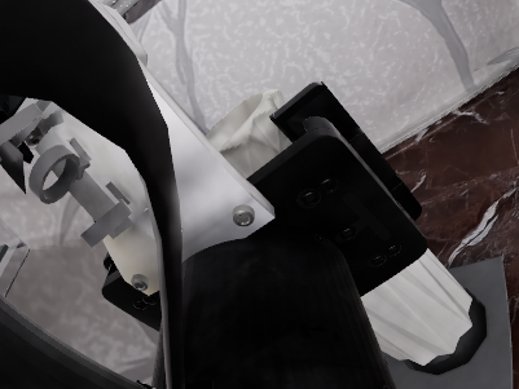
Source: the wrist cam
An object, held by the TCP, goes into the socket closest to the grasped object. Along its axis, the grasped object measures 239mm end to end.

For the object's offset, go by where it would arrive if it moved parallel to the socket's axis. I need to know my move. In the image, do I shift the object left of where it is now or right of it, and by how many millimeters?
Right of it, 3.4 mm

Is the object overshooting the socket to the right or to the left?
left

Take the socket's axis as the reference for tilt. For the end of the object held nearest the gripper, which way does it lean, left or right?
left

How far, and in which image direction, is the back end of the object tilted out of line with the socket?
7° to the left

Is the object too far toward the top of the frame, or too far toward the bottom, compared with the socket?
Too far toward the top

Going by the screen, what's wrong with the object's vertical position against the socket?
It's high

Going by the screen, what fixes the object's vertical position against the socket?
Bring it lower

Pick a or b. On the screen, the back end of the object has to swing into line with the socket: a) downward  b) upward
a

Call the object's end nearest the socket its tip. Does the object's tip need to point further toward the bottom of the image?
No
